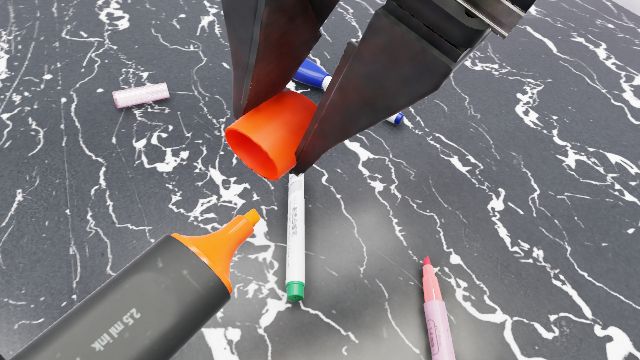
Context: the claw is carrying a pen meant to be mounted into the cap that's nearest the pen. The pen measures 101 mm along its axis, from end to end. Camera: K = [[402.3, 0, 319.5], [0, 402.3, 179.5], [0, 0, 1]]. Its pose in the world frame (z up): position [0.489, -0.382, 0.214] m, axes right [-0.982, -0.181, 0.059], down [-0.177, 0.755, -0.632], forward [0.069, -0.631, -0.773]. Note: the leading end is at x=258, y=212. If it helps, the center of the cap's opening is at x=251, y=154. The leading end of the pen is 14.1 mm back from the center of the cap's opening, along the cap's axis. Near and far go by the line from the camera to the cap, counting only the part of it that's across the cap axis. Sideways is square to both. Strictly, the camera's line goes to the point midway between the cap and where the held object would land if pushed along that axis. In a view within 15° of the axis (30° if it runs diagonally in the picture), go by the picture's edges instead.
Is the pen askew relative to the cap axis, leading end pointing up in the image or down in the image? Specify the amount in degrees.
Down, 1°

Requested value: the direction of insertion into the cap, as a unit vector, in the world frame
[-0.44, -0.90, -0.04]

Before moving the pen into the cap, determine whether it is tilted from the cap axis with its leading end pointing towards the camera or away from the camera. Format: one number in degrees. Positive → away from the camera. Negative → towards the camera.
3

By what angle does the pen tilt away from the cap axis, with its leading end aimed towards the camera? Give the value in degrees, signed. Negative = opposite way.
-3
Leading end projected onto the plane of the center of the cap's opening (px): x=285, y=187

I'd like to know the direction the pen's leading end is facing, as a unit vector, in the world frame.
[-0.42, -0.90, -0.09]
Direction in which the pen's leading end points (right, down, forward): [0.57, -0.55, 0.61]

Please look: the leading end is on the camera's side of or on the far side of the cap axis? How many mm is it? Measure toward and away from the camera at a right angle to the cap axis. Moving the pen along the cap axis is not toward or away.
Camera's side, 3 mm

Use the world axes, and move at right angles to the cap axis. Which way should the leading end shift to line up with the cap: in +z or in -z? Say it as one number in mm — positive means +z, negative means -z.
6
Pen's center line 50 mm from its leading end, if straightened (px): x=130, y=328
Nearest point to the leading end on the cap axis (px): x=222, y=177
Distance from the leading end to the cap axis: 17 mm
